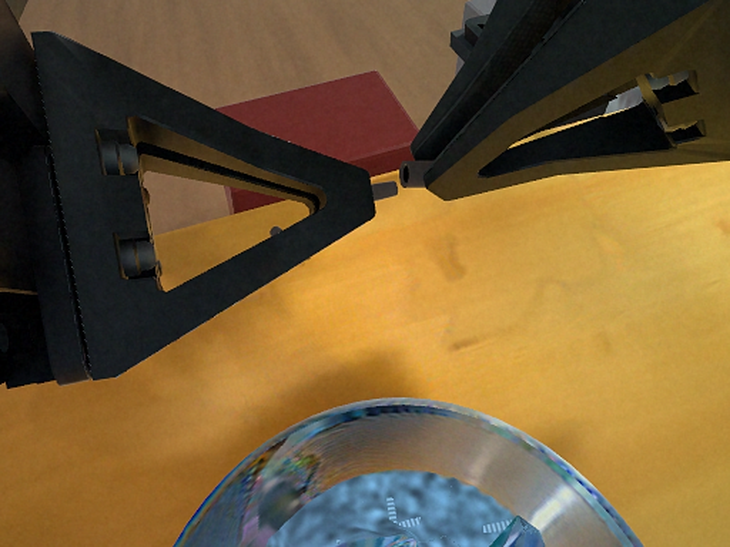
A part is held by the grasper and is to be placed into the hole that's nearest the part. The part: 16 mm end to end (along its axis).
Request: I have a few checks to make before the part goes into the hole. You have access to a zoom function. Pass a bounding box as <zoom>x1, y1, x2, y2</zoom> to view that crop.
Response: <zoom>310, 100, 460, 250</zoom>
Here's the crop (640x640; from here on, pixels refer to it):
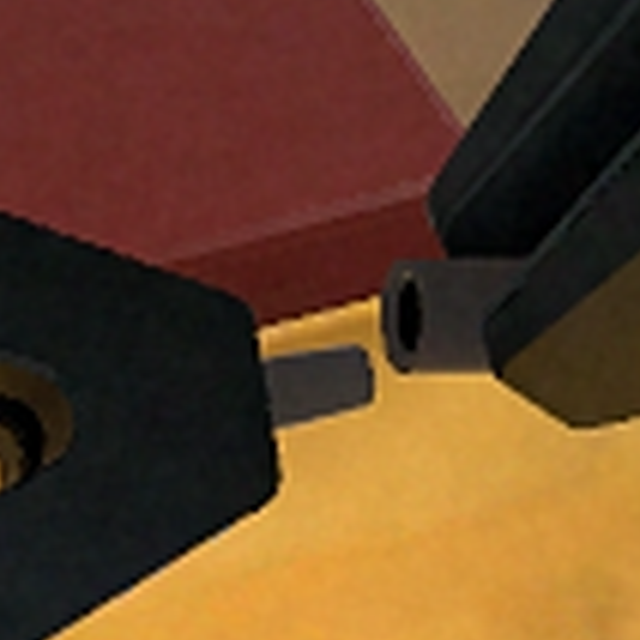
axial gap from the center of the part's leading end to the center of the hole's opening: 3.8 mm
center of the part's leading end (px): (362, 375)
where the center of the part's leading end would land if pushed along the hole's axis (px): (410, 374)
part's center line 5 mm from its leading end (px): (299, 388)
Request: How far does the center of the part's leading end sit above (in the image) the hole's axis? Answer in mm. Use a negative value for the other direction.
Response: -4.1
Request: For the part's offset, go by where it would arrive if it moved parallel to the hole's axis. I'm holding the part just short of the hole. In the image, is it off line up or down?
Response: down
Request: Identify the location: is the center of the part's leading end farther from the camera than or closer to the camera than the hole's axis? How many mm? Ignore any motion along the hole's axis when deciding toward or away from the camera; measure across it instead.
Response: 1.4 mm closer
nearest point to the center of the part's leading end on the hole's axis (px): (354, 317)
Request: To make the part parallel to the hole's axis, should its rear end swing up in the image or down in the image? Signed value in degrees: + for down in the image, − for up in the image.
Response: -9
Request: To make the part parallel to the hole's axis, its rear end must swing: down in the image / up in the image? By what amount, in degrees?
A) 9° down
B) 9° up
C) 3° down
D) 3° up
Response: B
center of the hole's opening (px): (402, 316)
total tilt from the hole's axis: 10°
